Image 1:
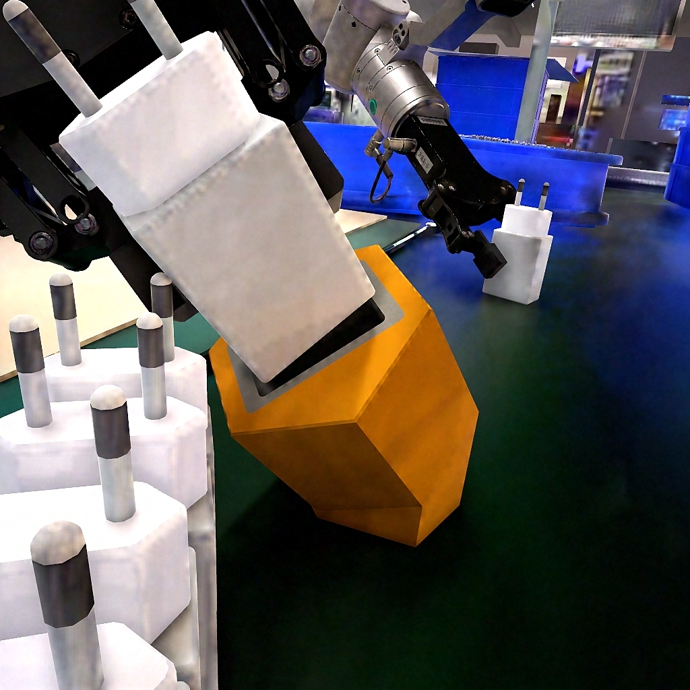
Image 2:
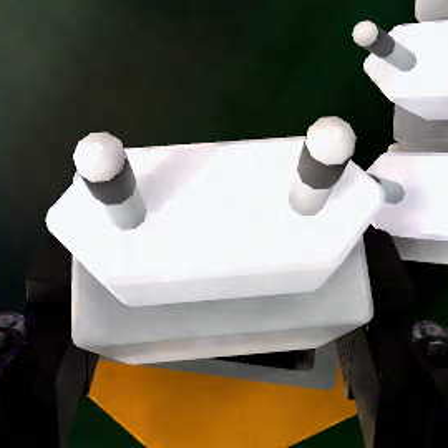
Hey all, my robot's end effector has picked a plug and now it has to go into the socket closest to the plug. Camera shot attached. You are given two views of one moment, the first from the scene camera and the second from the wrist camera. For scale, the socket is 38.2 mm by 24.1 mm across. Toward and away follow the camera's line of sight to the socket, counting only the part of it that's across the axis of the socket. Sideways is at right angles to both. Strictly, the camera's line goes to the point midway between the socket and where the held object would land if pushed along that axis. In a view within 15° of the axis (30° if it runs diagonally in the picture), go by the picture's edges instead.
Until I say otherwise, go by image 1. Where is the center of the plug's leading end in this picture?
[302, 320]
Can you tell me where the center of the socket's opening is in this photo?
[309, 331]
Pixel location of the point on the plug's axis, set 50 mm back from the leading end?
[189, 159]
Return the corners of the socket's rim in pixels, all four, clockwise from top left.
[240, 342], [353, 271], [387, 319], [260, 398]
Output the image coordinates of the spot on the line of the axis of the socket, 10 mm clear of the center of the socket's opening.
[291, 307]
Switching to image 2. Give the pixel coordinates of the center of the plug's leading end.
[220, 294]
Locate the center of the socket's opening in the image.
[223, 295]
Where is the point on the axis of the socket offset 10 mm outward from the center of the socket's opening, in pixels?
[223, 286]
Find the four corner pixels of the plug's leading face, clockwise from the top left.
[123, 243], [308, 228], [322, 347], [125, 365]
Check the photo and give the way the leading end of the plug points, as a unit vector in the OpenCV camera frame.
[-0.03, 0.38, 0.92]
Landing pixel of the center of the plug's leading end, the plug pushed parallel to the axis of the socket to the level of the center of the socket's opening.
[220, 298]
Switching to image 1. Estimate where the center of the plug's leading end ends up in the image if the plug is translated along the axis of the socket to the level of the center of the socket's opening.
[309, 329]
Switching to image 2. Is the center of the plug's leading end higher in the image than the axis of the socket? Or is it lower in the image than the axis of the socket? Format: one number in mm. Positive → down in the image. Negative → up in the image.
0
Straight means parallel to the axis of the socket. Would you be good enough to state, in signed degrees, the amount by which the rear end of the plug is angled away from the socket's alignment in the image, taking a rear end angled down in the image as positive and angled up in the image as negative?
+2°
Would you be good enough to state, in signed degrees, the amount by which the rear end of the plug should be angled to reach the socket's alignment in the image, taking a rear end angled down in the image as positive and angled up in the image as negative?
-2°
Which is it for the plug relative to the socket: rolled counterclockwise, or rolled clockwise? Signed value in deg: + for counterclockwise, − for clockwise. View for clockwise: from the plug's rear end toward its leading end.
12
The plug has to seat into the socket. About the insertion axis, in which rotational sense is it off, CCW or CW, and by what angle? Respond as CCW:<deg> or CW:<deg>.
CCW:12
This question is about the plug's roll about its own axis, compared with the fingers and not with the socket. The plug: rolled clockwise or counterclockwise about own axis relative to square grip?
counterclockwise
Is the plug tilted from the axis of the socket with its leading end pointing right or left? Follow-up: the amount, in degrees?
right, 1 degree
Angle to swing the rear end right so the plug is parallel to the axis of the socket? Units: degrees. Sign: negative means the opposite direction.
1
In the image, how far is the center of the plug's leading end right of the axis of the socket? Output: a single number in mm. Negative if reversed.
0
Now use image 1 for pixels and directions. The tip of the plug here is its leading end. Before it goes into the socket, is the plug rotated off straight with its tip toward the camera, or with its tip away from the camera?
It's rotated with its tip toward the camera.
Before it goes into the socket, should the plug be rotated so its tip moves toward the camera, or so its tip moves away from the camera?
It should be rotated so its tip moves away from the camera.
